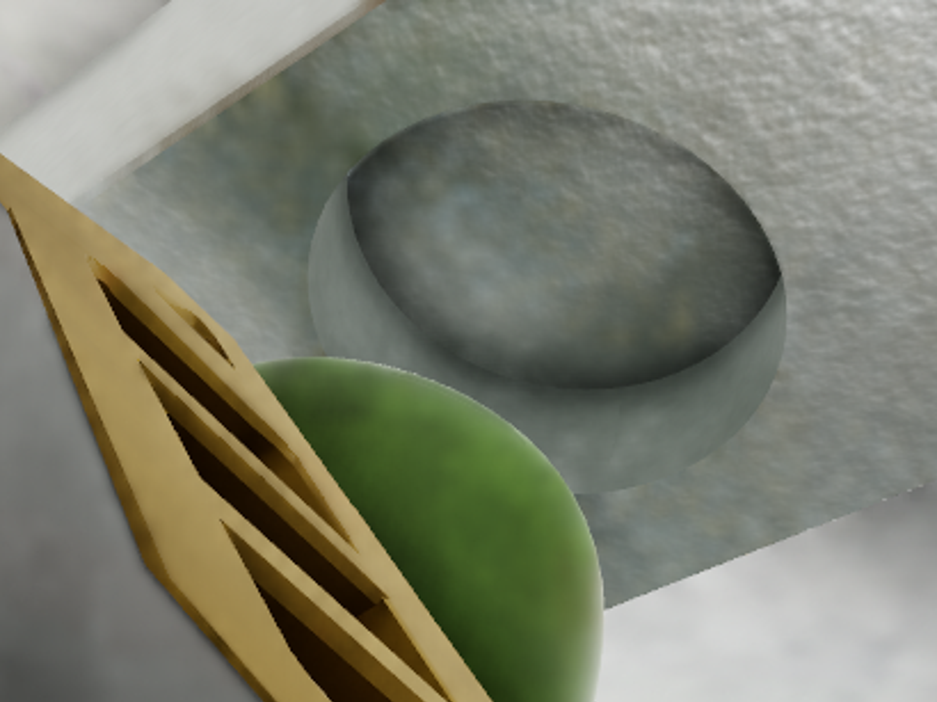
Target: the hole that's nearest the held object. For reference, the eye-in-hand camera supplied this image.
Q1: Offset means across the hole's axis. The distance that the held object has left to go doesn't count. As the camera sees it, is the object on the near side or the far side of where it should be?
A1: the near side

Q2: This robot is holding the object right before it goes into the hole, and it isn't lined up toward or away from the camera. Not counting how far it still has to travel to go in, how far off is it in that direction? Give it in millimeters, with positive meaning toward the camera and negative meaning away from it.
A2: +0.8 mm

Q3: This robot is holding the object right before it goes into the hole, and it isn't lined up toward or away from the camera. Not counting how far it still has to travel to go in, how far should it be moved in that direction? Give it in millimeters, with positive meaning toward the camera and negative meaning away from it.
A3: -0.8 mm

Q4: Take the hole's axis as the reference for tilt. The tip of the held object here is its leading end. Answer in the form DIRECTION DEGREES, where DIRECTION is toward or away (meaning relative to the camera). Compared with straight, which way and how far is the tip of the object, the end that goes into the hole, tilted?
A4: toward 7

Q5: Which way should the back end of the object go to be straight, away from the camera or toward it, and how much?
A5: Toward the camera, 7 degrees.

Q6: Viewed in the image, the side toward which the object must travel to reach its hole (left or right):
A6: Right

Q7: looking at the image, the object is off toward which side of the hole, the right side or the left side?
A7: the left side

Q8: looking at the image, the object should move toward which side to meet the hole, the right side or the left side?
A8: the right side
